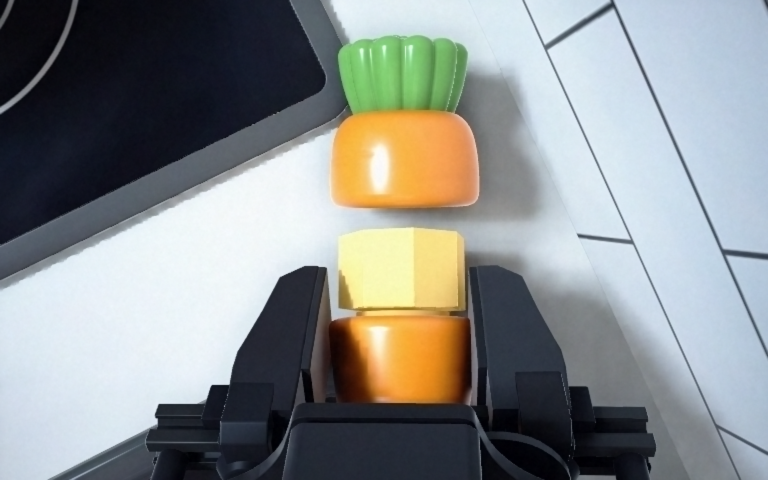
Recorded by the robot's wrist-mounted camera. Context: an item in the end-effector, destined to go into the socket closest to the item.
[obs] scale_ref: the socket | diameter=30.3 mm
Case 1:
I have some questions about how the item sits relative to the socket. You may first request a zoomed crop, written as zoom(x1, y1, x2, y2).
zoom(260, 160, 530, 430)
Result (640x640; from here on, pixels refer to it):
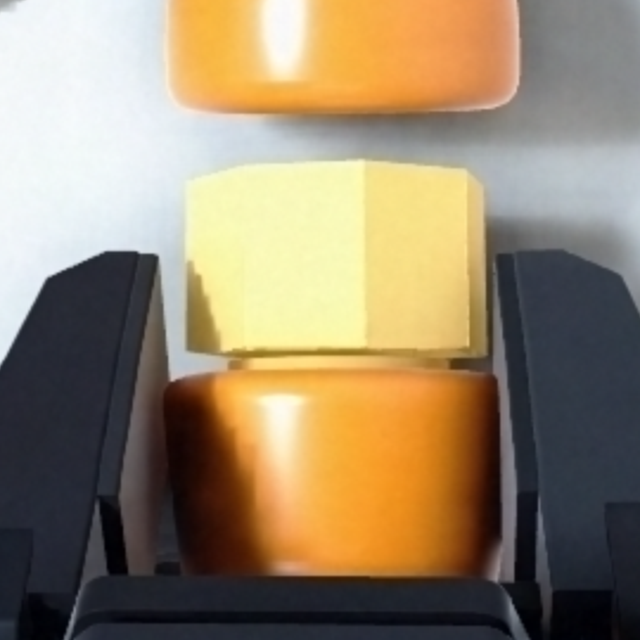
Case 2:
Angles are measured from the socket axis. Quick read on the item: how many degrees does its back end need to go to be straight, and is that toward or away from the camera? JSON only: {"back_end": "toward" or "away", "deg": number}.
{"back_end": "away", "deg": 12}
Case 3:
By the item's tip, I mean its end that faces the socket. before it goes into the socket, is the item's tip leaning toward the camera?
no
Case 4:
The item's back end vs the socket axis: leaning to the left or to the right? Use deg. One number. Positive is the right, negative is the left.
0
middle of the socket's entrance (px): [342, 109]
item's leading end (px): [336, 183]
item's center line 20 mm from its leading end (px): [338, 375]
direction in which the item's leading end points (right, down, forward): [0.00, -0.99, 0.14]
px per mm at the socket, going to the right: 9.6
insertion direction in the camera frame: [-0.02, -1.00, -0.07]
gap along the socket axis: 7.8 mm
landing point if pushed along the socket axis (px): [335, 109]
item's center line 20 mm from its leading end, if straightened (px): [339, 372]
